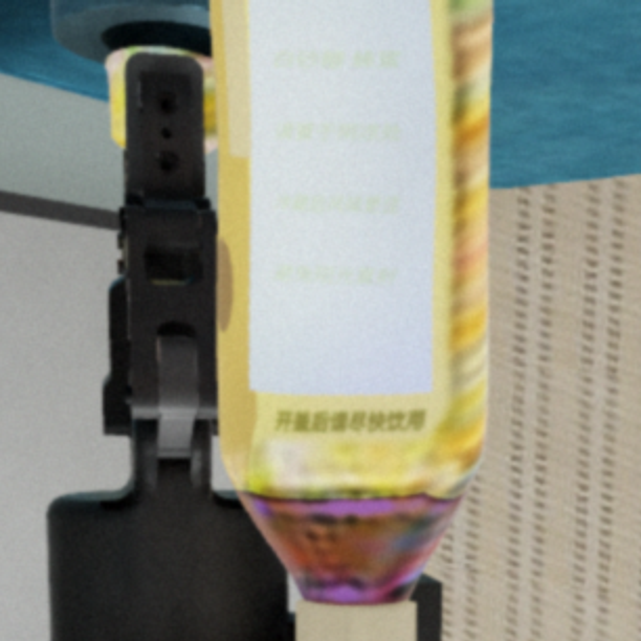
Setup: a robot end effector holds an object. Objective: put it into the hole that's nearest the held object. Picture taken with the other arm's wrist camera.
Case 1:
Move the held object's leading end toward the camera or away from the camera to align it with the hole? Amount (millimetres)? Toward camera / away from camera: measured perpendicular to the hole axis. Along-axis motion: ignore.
toward, 8 mm
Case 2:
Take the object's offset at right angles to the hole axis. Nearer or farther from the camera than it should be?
farther
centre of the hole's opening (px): (168, 42)
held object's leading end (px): (164, 63)
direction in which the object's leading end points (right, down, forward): [-0.01, -0.99, -0.14]
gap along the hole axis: 4 mm
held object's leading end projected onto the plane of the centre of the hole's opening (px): (163, 50)
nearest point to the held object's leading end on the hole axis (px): (168, 56)
